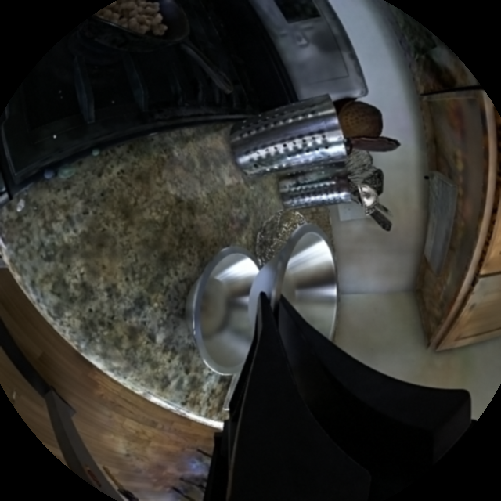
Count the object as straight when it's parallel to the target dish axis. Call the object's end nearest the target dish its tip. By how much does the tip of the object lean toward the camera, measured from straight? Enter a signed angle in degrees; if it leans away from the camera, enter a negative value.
-10.7°

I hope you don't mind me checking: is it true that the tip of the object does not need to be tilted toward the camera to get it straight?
No

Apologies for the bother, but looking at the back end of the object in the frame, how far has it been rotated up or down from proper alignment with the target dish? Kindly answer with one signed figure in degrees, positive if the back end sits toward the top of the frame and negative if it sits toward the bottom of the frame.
-3.6°

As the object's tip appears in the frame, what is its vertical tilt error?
Tip tilted up

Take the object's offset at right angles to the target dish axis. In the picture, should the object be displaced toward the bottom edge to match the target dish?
Yes
